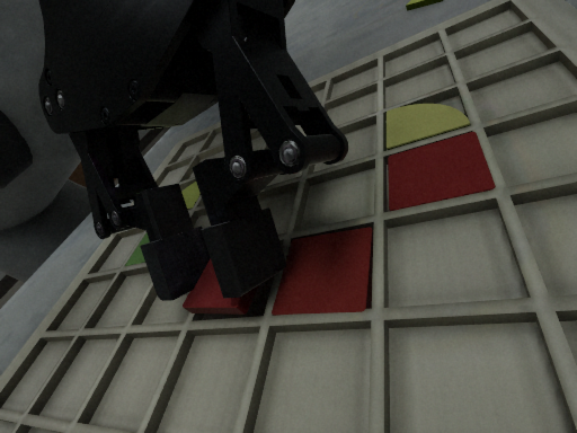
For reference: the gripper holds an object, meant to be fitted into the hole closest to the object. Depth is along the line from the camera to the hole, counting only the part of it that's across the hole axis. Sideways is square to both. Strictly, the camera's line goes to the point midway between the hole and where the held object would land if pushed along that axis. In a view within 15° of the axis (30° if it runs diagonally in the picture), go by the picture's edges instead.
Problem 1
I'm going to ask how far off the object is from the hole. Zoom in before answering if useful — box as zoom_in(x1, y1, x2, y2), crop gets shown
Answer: zoom_in(160, 180, 320, 340)
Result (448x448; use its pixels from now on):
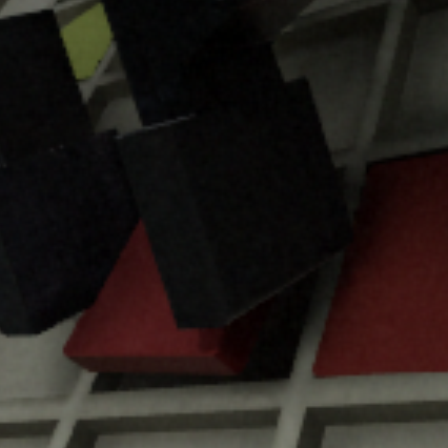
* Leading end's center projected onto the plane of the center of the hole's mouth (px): (220, 277)
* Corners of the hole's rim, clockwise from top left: (169, 200), (348, 164), (290, 380), (87, 395)
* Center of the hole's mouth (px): (221, 276)
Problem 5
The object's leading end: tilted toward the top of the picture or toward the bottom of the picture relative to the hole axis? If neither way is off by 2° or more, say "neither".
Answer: Up
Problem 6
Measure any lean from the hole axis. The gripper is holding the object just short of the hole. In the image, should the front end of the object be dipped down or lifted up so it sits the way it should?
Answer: down
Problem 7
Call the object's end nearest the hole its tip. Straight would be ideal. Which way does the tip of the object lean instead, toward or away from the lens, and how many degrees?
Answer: Toward the lens, 6°
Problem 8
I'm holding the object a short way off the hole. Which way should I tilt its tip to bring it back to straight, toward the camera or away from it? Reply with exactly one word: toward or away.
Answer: away
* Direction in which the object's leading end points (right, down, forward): [0.57, 0.65, 0.51]
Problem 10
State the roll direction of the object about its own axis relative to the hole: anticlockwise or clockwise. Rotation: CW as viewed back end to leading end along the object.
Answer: Clockwise
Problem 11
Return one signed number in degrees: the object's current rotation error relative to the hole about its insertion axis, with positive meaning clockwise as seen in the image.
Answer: 8
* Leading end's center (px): (208, 265)
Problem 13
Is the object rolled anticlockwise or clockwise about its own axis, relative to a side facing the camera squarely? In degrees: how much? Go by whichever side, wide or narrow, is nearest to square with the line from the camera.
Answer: 27° anticlockwise
